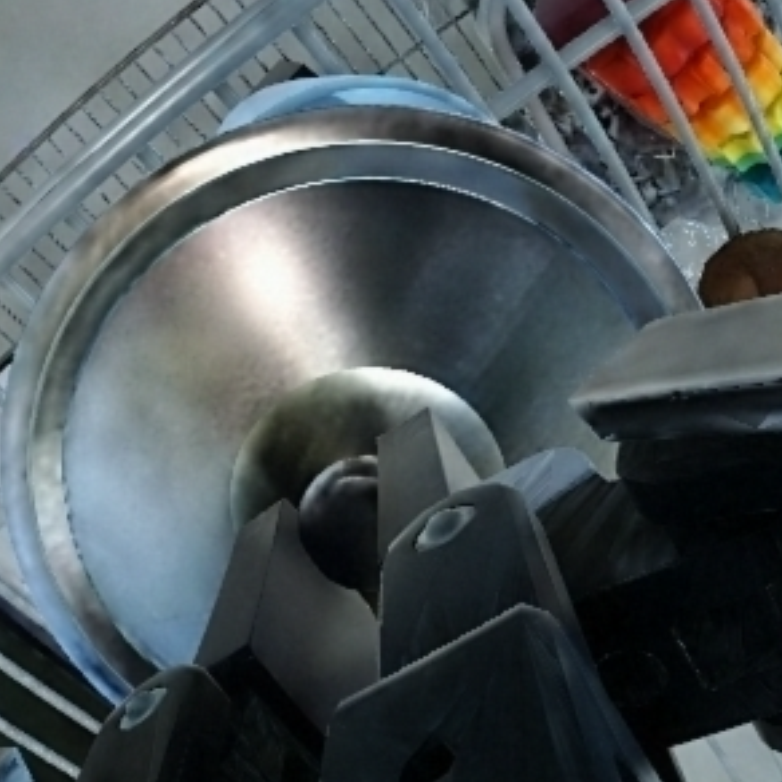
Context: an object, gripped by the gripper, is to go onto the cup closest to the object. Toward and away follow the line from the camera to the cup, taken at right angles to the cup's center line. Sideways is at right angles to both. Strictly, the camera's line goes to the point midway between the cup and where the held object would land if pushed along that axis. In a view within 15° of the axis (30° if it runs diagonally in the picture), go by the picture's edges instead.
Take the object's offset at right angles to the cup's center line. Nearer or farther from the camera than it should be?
farther
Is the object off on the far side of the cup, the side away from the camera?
Yes
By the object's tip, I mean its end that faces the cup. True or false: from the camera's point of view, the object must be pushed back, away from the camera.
False
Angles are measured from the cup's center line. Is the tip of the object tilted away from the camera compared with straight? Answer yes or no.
yes
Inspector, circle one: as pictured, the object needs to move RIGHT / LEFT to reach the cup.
Right
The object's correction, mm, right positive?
15.1 mm
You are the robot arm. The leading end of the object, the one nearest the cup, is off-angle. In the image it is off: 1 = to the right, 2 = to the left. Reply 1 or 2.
1
